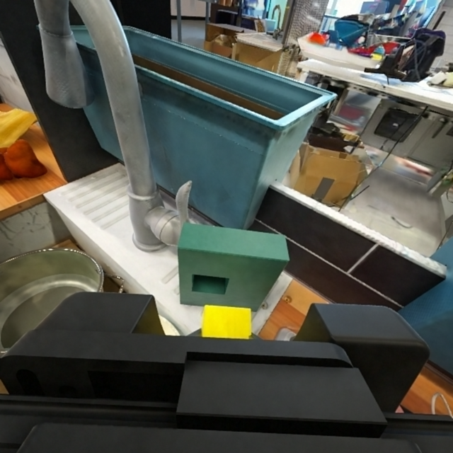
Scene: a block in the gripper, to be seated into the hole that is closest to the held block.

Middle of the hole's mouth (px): x=209, y=285
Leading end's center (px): x=224, y=312
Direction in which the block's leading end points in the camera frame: [0.04, -0.82, 0.57]
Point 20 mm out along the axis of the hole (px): x=206, y=308
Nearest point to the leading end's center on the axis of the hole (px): x=205, y=321
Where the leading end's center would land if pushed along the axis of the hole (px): x=226, y=273

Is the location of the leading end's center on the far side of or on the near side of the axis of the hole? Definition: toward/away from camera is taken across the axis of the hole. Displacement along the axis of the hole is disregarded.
Near side

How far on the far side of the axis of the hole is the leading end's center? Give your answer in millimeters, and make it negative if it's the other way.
-20.6

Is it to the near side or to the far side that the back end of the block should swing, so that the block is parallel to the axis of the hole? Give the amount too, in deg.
8° to the near side

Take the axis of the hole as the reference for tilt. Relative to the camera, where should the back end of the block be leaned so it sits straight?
Toward the camera

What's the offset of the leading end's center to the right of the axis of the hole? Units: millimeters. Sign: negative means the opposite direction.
+13.2

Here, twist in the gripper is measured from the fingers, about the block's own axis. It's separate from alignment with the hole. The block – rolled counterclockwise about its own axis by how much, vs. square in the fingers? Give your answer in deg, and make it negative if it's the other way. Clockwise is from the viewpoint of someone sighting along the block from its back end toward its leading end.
-7
